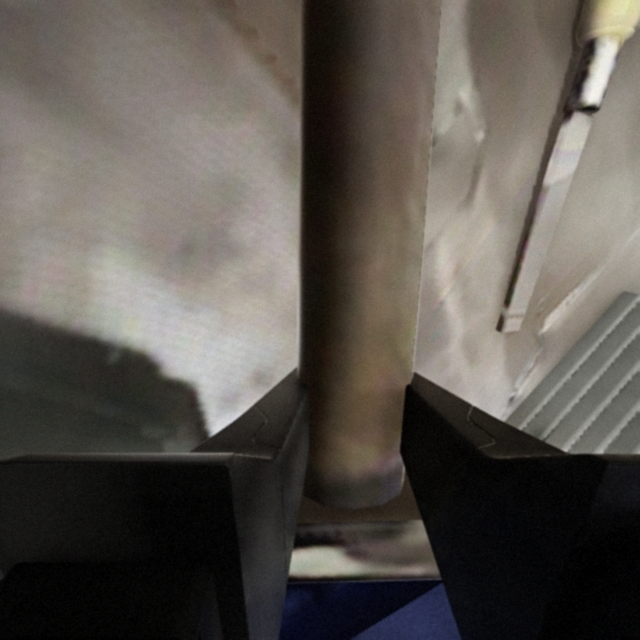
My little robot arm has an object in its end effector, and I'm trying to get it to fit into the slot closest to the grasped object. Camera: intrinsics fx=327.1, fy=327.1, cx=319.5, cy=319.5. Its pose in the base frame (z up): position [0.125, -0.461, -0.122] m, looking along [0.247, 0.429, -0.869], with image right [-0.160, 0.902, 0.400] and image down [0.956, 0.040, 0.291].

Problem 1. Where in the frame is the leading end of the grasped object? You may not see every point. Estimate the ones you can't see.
(365, 545)
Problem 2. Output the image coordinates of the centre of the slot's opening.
(366, 563)
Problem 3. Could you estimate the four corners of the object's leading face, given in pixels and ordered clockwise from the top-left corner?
(281, 514), (439, 511), (468, 582), (273, 587)
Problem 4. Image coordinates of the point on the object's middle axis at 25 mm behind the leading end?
(368, 488)
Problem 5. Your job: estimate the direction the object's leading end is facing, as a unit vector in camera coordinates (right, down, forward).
[0.01, 0.95, 0.32]
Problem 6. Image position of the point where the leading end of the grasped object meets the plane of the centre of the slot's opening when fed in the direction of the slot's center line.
(365, 550)
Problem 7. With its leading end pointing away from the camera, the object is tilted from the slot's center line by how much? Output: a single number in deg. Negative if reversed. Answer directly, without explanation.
-1
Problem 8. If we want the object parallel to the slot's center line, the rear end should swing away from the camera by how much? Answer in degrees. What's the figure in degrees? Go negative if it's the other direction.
-1
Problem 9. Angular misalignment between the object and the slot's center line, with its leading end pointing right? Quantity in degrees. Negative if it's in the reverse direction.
-1
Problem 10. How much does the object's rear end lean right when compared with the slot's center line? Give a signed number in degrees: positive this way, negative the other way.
1
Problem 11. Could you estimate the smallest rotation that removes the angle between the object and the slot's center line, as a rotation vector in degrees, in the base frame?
[0, 0, 1]
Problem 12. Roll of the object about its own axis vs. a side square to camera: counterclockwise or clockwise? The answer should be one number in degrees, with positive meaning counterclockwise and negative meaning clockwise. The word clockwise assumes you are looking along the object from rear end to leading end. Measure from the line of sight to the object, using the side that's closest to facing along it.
11
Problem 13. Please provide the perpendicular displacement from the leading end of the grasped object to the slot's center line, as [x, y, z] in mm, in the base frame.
[0.4, -1.9, 3.8]
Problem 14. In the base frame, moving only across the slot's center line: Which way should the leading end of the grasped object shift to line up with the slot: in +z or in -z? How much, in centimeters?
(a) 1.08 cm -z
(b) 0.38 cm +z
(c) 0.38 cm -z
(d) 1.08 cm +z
b
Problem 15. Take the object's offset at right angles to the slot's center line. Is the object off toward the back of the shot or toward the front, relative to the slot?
Toward the back
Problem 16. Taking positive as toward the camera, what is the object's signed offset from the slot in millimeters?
-4.3 mm
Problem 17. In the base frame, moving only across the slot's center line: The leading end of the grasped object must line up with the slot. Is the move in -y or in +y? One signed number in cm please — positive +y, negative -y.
-0.19
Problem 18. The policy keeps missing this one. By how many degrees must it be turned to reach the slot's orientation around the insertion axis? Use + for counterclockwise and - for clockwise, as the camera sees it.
23°
